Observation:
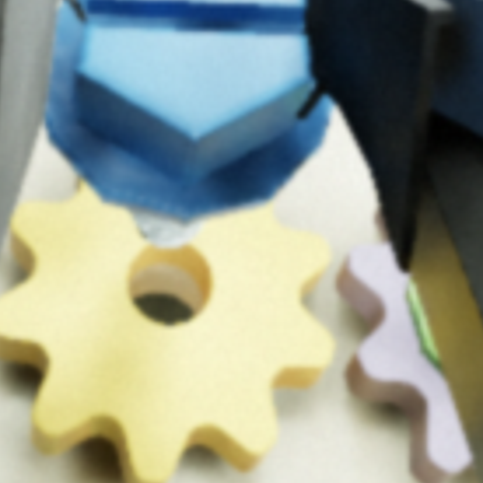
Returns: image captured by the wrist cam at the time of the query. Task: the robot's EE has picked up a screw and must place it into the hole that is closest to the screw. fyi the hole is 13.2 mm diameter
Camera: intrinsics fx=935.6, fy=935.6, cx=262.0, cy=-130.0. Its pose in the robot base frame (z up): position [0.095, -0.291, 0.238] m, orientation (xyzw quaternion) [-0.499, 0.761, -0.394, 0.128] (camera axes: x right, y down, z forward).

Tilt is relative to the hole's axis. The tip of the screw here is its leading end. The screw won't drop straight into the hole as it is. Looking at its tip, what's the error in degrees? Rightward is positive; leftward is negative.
+2°

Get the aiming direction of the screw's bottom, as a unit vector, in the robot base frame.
[0.10, -0.13, -0.99]

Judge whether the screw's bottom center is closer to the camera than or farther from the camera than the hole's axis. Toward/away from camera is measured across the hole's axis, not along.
Farther

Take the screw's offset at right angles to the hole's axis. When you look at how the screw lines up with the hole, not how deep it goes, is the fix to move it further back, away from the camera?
No

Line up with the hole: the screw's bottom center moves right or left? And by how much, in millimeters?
2.9 mm right

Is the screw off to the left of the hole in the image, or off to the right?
It's off to the left.

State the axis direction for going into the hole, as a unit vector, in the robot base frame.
[0.00, 0.00, -1.00]

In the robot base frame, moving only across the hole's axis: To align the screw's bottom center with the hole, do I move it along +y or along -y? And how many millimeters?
0.2 mm +y

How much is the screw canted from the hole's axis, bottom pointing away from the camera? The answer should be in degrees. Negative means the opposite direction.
9

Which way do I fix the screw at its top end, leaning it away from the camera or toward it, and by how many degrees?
Away from the camera, 9°

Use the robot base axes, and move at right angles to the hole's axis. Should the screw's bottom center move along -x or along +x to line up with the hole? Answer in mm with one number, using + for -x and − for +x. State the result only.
4.7

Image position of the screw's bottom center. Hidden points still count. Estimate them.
(170, 213)

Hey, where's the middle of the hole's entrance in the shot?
(170, 280)

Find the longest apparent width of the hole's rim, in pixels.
86

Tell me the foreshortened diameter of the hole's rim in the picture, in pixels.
84

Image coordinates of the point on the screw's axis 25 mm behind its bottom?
(180, 146)

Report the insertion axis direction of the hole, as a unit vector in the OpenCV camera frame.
[-0.20, 0.73, 0.66]

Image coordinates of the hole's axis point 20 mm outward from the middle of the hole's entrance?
(189, 219)

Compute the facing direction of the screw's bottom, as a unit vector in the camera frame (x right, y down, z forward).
[-0.13, 0.63, 0.77]

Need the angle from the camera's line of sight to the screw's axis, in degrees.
19

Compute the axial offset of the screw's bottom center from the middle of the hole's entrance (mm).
13.0

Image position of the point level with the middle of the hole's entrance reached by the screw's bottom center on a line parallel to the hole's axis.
(159, 253)

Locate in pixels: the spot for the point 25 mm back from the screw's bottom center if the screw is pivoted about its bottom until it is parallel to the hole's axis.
(195, 122)
